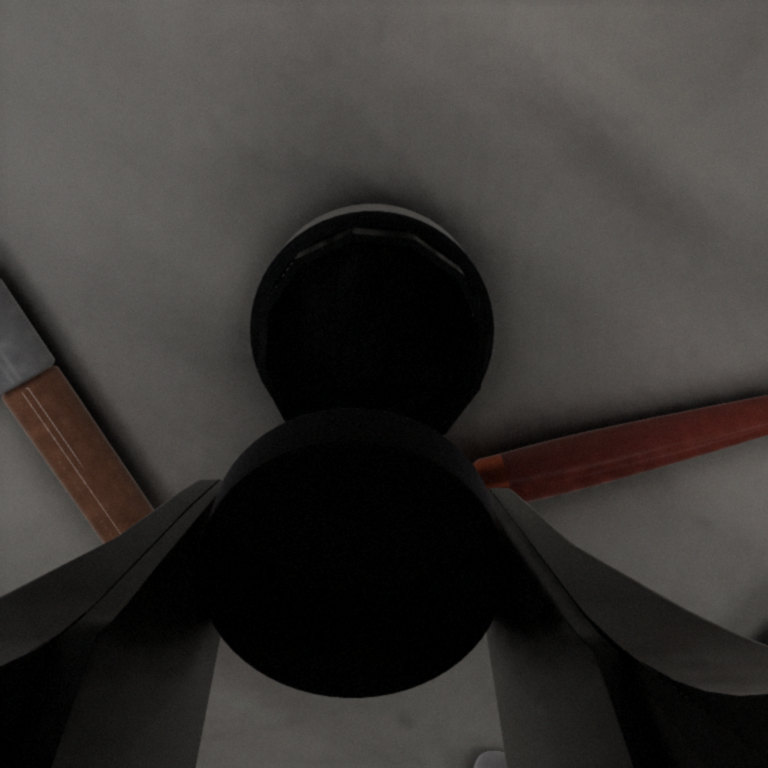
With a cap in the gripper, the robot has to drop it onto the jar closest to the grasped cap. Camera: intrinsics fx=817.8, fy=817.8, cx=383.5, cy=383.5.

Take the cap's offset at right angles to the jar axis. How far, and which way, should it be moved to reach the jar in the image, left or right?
2.2 mm right
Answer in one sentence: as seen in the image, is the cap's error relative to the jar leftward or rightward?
Its error is leftward.
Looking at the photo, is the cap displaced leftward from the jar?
Yes
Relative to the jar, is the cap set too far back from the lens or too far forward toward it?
Too far back from the lens, 27.8 mm.
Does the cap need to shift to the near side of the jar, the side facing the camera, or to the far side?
near
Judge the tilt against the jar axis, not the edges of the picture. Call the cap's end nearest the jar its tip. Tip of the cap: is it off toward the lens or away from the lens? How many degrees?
Toward the lens, 6°
